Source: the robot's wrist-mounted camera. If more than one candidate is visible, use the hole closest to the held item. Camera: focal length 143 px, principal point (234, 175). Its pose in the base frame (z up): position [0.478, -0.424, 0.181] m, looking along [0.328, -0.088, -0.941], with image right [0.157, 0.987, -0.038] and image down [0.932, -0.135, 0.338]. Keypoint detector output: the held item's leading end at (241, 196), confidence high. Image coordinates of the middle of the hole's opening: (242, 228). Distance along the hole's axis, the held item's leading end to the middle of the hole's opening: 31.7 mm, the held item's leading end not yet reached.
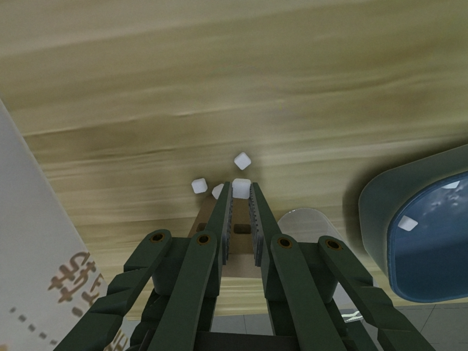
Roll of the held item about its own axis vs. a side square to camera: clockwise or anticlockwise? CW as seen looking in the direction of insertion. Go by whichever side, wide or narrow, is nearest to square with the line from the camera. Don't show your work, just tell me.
clockwise

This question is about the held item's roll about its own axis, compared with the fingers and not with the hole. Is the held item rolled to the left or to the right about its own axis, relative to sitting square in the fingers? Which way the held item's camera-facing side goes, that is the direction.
left

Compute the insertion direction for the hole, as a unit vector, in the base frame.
[0.99, -0.16, 0.00]

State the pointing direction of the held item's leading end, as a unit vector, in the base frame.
[0.98, -0.17, 0.07]

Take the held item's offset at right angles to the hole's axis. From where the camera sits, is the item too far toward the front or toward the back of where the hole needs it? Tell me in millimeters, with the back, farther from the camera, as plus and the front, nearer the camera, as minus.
+7 mm

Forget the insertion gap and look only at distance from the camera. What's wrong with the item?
Too far from the camera.

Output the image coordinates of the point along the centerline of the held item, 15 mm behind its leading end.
(241, 181)

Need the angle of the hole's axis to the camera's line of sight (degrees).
50.0°

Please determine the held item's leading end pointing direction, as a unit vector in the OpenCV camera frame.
[-0.02, 0.96, 0.28]

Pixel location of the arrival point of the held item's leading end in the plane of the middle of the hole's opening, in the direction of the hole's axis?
(240, 224)

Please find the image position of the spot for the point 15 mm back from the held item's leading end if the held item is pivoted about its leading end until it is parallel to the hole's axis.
(241, 181)
